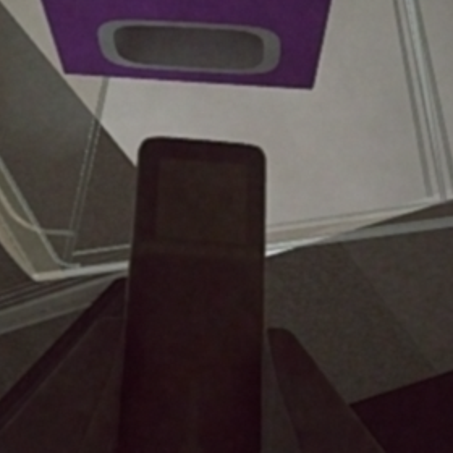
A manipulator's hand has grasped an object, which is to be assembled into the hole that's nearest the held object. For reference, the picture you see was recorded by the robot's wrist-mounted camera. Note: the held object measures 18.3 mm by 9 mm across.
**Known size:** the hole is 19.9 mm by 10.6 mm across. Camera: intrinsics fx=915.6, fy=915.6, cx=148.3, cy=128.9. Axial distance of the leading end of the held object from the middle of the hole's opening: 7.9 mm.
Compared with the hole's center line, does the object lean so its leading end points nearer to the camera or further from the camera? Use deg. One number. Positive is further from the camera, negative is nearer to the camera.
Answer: 3.9

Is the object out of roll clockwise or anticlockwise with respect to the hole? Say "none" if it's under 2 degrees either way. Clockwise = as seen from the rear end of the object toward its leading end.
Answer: clockwise

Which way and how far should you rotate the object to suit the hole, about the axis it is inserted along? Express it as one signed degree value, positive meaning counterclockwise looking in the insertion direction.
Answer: +7.4°

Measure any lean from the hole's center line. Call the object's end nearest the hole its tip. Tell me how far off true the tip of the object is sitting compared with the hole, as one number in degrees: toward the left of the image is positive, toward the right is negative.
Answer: 2.4°

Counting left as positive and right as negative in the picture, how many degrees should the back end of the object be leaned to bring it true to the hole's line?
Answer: 2.4°

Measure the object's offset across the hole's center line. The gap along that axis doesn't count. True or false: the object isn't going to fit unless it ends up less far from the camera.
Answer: True

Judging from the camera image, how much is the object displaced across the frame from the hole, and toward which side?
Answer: 3.1 mm toward the right

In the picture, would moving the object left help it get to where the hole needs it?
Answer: Yes

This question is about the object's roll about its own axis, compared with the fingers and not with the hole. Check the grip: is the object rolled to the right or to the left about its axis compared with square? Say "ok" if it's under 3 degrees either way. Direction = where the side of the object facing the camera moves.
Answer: right

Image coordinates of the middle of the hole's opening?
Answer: [188, 47]

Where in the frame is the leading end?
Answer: [201, 150]

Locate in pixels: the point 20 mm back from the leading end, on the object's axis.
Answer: [195, 283]

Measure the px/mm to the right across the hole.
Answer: 7.6

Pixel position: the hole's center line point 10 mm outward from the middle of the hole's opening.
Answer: [181, 115]

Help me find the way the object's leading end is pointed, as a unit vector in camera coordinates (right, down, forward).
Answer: [0.07, -0.88, 0.47]

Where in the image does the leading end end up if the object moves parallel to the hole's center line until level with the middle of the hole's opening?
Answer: [206, 101]
